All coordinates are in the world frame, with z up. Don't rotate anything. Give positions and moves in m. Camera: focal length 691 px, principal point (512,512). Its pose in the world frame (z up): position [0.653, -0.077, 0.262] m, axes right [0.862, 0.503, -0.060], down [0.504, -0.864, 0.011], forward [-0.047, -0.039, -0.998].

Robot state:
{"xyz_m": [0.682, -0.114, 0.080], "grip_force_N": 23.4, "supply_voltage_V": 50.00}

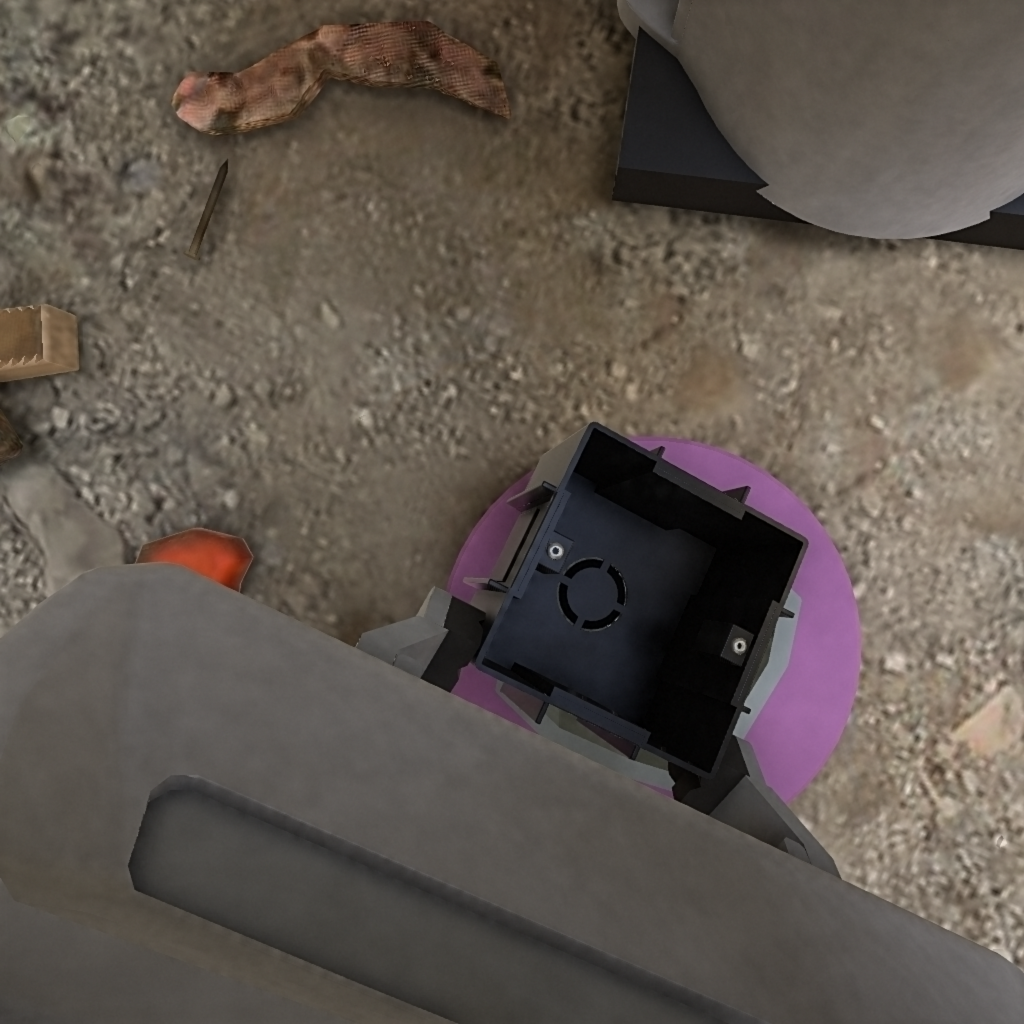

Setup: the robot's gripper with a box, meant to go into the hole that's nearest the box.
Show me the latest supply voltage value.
50.00 V

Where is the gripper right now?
[0.682, -0.114, 0.080]

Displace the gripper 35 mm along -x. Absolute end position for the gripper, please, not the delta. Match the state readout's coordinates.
[0.647, -0.114, 0.080]
